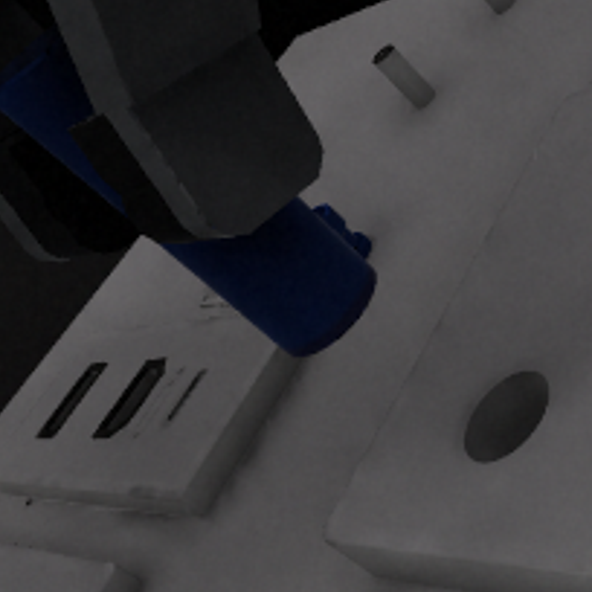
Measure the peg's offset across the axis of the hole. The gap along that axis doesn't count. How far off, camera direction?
3.0 mm too close to the camera.
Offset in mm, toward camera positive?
3.0 mm
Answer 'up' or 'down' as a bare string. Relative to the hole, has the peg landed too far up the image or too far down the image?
down
